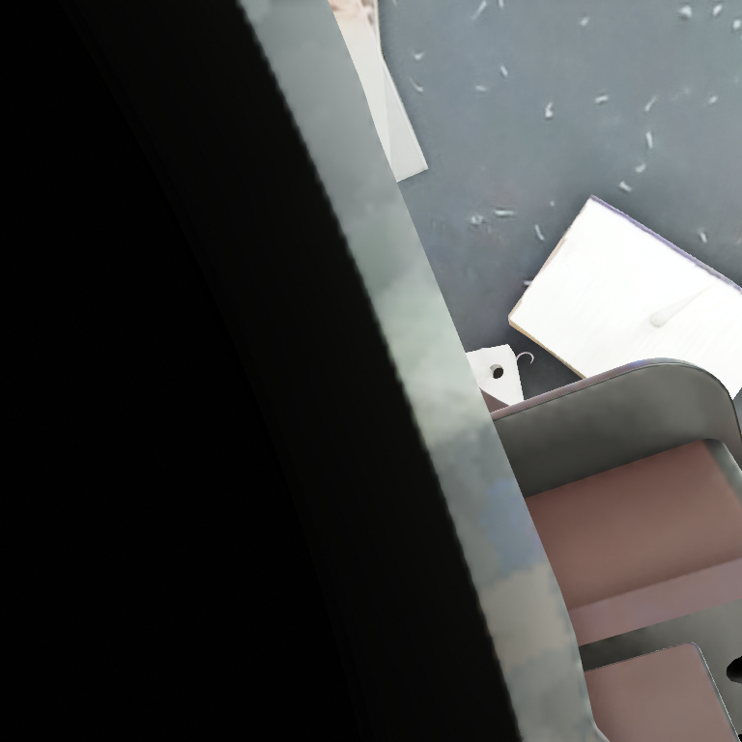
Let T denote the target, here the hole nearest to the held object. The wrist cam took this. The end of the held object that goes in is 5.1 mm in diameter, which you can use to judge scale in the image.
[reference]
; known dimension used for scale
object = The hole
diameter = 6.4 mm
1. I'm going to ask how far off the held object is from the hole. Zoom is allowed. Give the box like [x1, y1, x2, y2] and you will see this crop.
[440, 340, 540, 440]
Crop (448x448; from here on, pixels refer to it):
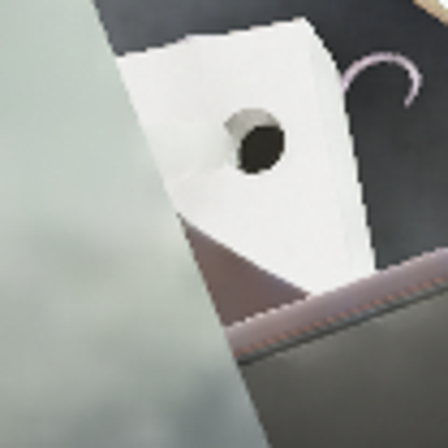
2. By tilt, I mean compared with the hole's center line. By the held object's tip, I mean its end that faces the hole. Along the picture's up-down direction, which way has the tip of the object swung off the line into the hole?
Upward
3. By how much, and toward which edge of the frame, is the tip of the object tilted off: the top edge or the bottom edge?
6° toward the top edge
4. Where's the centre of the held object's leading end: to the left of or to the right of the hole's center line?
Left
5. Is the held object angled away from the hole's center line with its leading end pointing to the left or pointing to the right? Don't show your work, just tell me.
Left
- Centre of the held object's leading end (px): (206, 146)
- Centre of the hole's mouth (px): (252, 140)
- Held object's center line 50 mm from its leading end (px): (163, 157)
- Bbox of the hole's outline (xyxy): [219, 107, 285, 173]
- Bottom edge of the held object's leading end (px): (207, 172)
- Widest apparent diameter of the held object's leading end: 52 px
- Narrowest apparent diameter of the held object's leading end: 52 px
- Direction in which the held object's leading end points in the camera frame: [0.21, -0.02, 0.98]
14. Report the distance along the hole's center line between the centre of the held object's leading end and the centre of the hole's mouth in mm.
Unclear from nearly end-on: probably 0 to 27 mm. A side view would settle it.
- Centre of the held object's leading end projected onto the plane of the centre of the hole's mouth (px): (206, 146)
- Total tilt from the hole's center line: 6°
